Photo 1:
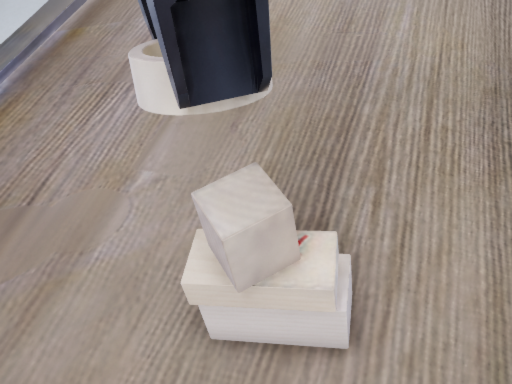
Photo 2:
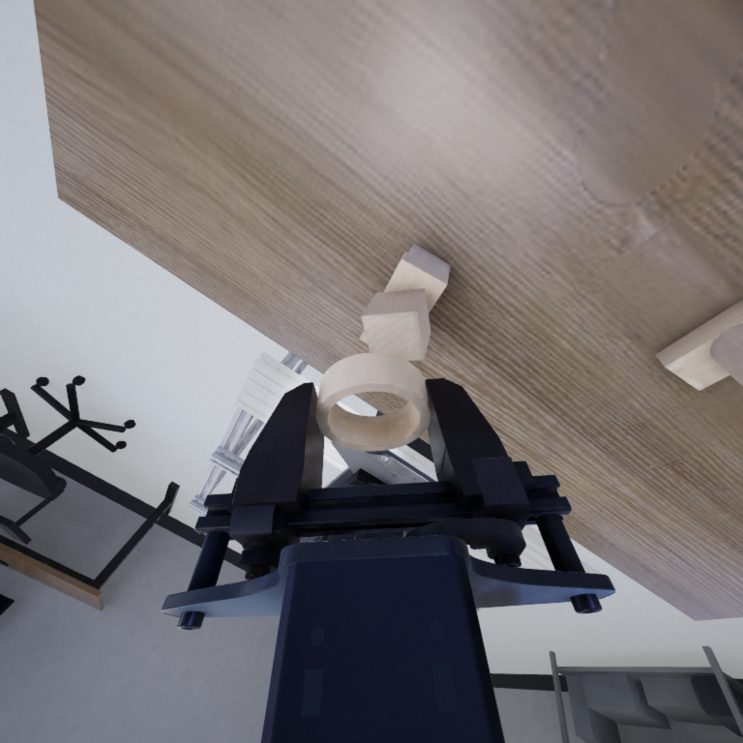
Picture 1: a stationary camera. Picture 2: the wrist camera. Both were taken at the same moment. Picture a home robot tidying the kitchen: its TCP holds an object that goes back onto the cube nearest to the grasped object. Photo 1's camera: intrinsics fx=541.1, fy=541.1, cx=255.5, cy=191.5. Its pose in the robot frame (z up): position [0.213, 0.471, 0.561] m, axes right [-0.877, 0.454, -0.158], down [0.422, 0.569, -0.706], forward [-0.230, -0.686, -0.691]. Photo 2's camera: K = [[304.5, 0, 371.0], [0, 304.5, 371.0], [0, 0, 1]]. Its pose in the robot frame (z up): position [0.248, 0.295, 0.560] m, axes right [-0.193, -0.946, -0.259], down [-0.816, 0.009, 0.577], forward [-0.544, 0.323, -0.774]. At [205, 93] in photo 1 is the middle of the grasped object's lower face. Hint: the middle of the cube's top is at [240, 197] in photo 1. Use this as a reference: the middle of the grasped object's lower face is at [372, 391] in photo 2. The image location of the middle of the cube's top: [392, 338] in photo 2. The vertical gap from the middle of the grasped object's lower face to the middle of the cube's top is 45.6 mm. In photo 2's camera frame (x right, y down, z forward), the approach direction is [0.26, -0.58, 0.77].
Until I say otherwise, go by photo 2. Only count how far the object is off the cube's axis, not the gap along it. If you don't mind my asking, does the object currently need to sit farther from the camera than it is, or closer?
farther
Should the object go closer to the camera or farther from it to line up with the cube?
Farther
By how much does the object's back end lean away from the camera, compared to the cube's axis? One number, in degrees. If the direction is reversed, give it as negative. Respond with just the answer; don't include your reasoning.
+3
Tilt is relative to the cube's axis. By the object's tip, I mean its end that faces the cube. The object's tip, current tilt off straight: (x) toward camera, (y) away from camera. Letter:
x
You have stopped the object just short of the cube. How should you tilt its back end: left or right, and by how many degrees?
Left, 18°
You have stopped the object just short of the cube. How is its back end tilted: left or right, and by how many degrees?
Right, 18°
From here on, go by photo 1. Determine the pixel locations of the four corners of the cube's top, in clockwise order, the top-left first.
[188, 191], [256, 159], [294, 204], [221, 241]
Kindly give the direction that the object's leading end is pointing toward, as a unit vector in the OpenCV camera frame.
[0.10, 0.89, 0.44]
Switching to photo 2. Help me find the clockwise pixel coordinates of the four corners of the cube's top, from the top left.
[360, 315], [418, 311], [424, 361], [371, 362]
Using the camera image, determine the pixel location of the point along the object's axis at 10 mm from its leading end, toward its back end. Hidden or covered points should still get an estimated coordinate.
[373, 410]
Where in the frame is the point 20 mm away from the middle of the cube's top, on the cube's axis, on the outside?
[384, 359]
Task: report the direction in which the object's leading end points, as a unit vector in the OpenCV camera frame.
[-0.02, -0.70, 0.71]
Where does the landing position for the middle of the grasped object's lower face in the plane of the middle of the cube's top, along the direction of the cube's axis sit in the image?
[395, 335]
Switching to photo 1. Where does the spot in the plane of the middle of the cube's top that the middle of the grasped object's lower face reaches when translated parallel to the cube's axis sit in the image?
[233, 197]
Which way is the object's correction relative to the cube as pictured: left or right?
Right
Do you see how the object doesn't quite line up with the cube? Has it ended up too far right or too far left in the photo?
It's ended up too far left.
